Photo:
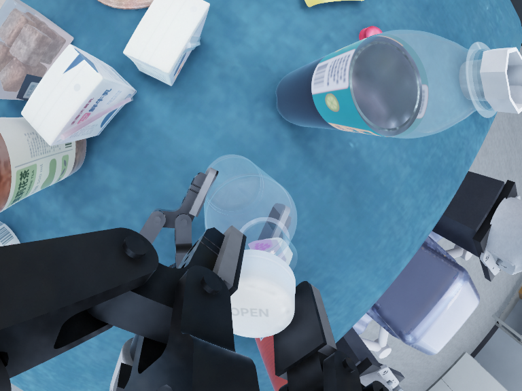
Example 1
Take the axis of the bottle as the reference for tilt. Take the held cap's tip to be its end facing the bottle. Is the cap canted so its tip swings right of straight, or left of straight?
Right
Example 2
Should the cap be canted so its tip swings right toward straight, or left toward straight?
Left
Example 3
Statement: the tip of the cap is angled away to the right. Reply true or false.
true
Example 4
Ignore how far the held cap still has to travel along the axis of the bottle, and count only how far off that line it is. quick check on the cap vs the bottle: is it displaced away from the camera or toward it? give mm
toward the camera, 5.1 mm
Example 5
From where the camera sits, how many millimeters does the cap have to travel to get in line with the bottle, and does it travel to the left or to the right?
10.9 mm, to the right
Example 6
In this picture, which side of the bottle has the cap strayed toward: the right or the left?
It has strayed toward the left.
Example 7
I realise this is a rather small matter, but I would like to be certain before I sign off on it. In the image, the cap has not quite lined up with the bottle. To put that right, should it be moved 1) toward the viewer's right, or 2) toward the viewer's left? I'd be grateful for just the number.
1
